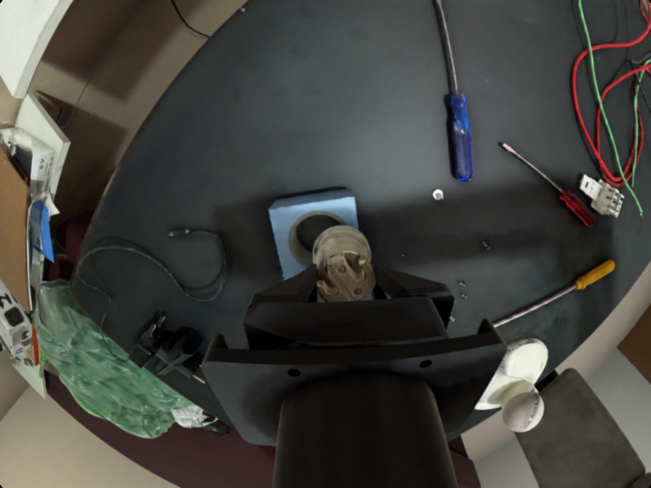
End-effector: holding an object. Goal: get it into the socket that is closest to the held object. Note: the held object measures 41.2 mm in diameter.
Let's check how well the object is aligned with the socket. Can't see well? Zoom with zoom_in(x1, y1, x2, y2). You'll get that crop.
zoom_in(250, 170, 440, 360)
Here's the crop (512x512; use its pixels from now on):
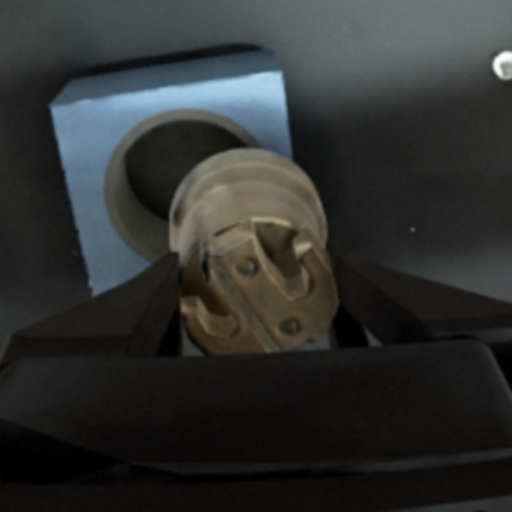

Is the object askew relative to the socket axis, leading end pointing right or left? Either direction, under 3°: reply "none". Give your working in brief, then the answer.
Leading end at (246, 219)
30 mm back along its center line: (253, 275)
If it were straight, that would be at (251, 270)
The difference has a component of 2.3 px right
At about 4.34 px/mm, that's 2.3 / 4.34 = 0.5 mm
Its tail end leans asin(0.5 / 30) = 1° that way, so its leading end points left
So: none

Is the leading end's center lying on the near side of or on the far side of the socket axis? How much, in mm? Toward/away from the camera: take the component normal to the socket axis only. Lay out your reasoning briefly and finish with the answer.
Leading end at (246, 219), socket at (189, 193)
Gap along the axis ≈ 10.1 mm
Pushed straight in, it lands at (244, 205)
Its miss has a component of 12.6 px to the far side
Scale that way ≈ 3.36 px/mm
Offset = 12.6 / 3.36 = 3.8 mm
So: Far side, 3.8 mm

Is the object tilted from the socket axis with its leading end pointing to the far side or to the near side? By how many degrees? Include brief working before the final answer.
Leading end at (246, 219)
30 mm back along its center line: (253, 275)
If it were straight, that would be at (251, 270)
The difference has a component of 5.4 px to the far side
At about 3.87 px/mm, that's 5.4 / 3.87 = 1.4 mm
Its tail end leans asin(1.4 / 30) = 3° that way, so its leading end points to the near side
So: Near side, 3°

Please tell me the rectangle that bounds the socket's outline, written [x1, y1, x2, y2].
[114, 119, 264, 262]

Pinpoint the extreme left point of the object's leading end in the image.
(168, 220)

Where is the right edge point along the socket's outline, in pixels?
(266, 192)

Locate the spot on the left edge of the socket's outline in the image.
(112, 194)

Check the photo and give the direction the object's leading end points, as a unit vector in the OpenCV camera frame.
[0.00, -0.40, 0.91]

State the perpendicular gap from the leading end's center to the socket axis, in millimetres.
15.9 mm
